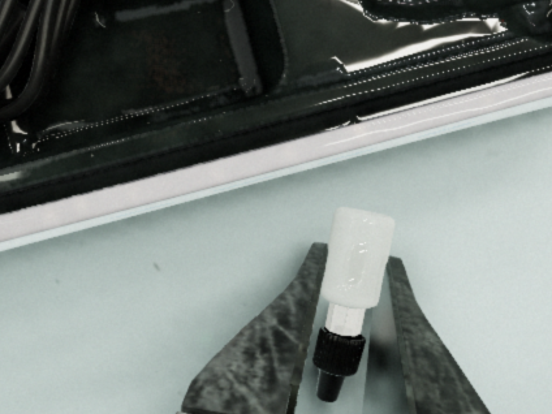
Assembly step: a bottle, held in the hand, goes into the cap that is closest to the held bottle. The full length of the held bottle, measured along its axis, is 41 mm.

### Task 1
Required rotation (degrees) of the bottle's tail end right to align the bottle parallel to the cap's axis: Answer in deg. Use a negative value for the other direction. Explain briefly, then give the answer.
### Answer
Leading end at [342, 329]
30 mm back along its center line: [359, 244]
If it were straight, that would be at [365, 244]
The difference has a component of 5.5 px left
At about 2.98 px/mm, that's 5.5 / 2.98 = 1.8 mm
Its tail end leans asin(1.8 / 30) = 3° that way, so its leading end points right
Answer: +3
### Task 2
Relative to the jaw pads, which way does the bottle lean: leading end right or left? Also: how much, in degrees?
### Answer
0 deg
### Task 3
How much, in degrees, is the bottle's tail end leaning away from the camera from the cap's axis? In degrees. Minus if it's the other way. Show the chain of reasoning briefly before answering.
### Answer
If it were straight, the bottle would be seen about 77° from end-on
It's seen about 73° from end-on
Its tail end leans 77 - 73 = 4° closer to the camera, so its leading end points farther from the camera
Answer: -4
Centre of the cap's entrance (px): [343, 333]
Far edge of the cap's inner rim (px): [344, 328]
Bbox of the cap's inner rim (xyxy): [323, 326, 362, 340]
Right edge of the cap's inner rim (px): [362, 338]
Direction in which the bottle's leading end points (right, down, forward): [-0.19, 0.98, 0.10]
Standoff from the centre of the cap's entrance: 1.0 mm
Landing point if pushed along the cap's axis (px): [342, 332]
